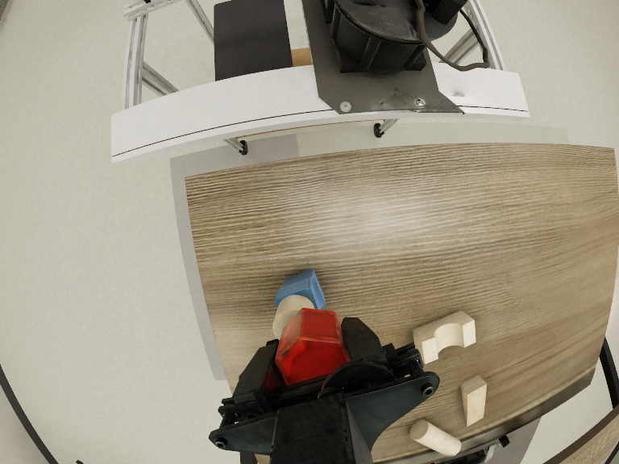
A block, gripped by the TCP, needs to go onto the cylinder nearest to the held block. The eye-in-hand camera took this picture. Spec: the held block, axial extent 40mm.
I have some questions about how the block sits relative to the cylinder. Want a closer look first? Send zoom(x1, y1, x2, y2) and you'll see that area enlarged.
zoom(220, 240, 370, 390)
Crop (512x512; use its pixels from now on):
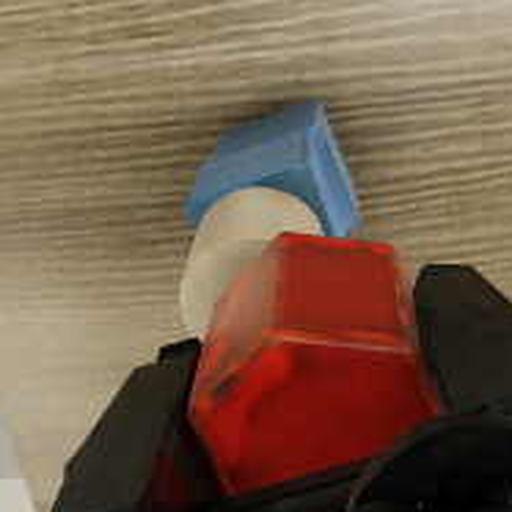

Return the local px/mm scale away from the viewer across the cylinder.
4.6

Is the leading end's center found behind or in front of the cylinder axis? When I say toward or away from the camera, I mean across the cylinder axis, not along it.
behind

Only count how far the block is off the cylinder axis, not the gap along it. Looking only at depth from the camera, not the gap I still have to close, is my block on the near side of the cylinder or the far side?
It's on the far side.

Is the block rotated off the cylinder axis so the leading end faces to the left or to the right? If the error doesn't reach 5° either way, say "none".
none

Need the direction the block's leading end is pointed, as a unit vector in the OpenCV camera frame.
[0.01, -0.11, 0.99]

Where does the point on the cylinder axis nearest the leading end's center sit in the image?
(252, 307)

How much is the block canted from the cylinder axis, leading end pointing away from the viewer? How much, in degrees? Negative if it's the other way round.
0

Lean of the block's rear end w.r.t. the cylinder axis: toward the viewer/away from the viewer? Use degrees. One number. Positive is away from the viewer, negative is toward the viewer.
0

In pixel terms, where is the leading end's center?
(319, 319)

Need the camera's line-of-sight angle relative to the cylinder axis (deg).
26°

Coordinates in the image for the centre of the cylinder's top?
(252, 305)

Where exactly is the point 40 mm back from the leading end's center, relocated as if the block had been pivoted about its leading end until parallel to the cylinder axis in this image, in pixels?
(321, 432)

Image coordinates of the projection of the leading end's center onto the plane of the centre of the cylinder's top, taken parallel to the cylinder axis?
(319, 317)

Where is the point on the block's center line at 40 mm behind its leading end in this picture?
(321, 434)

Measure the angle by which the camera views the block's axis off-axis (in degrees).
27°

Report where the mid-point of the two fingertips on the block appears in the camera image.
(325, 363)
